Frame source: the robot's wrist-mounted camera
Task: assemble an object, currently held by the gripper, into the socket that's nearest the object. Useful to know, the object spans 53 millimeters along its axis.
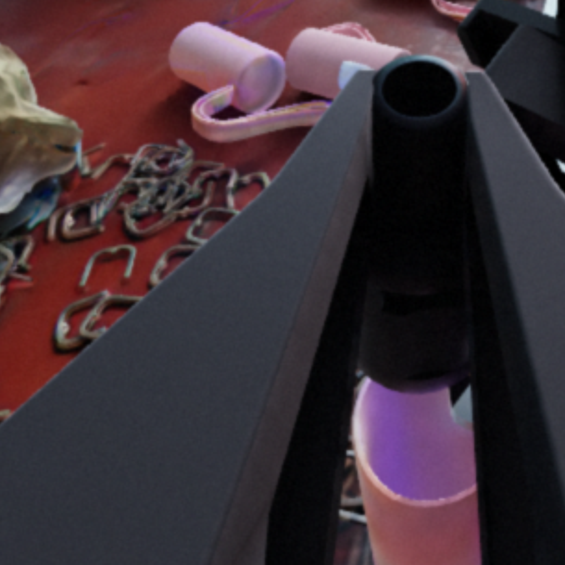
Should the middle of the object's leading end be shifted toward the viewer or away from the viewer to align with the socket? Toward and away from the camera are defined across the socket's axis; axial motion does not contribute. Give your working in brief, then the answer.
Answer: Bottom at (418, 308), socket at (432, 414)
Gap along the axis ≈ 28.8 mm
Pushed straight in, it lands at (432, 423)
Its miss has a component of 9.4 px toward the viewer
Scale that way ≈ 5.53 px/mm
Offset = 9.4 / 5.53 = 1.7 mm
So: away
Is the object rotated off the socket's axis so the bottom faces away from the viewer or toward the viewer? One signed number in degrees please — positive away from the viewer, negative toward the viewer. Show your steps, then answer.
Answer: Bottom at (418, 308)
50 mm back along its center line: (419, 102)
If it were straight, that would be at (387, 62)
The difference has a component of 38.1 px toward the viewer
At about 4.04 px/mm, that's 38.1 / 4.04 = 9.4 mm
Its rear end leans asin(9.4 / 50) = 11° that way, so its bottom points away from the viewer
So: 11
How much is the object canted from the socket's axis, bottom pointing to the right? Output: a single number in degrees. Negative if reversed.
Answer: -4
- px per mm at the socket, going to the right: 5.3
